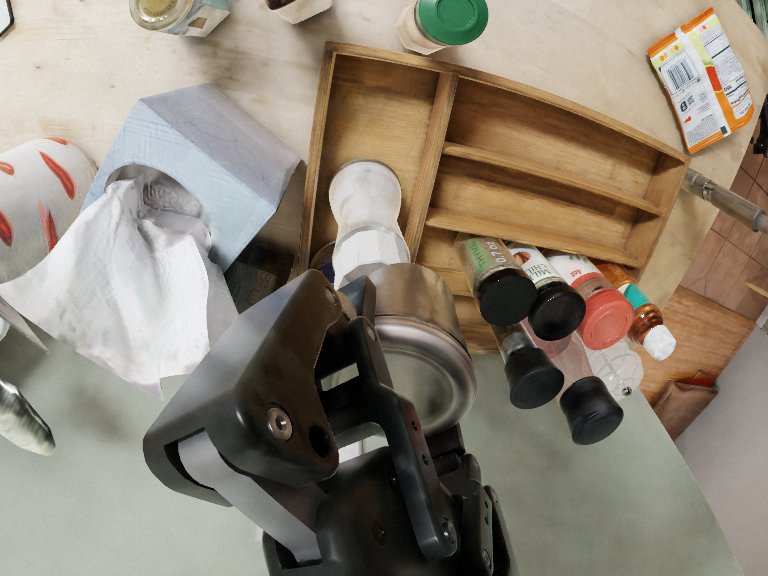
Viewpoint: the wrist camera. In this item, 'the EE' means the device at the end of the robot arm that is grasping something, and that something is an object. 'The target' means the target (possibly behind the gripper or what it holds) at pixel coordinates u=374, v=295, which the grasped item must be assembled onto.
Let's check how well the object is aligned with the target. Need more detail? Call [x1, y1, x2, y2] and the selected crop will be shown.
[310, 180, 520, 390]
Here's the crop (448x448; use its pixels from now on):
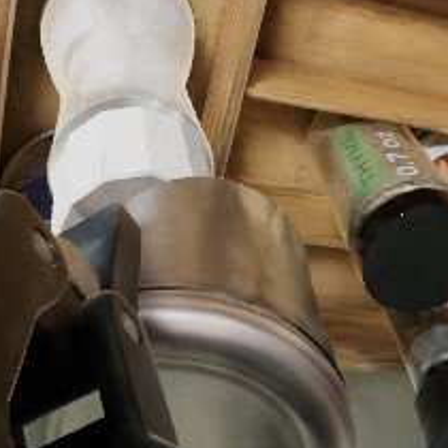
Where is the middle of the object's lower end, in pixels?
(204, 265)
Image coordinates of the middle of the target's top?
(138, 246)
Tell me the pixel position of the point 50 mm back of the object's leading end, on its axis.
(183, 416)
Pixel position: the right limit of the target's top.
(223, 233)
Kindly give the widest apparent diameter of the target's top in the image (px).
172 px
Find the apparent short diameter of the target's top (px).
142 px
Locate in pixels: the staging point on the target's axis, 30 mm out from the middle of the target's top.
(145, 322)
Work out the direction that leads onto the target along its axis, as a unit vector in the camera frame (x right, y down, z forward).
[-0.07, -0.54, 0.84]
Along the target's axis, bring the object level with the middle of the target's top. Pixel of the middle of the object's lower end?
(198, 238)
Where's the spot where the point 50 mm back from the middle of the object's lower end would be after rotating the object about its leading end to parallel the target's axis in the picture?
(236, 416)
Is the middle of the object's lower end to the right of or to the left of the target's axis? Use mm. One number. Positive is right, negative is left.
15.1
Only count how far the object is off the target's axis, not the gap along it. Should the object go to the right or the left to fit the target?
It should go to the left.
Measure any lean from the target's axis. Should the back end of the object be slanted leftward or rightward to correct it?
It should be slanted rightward.
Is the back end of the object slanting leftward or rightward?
It slants leftward.
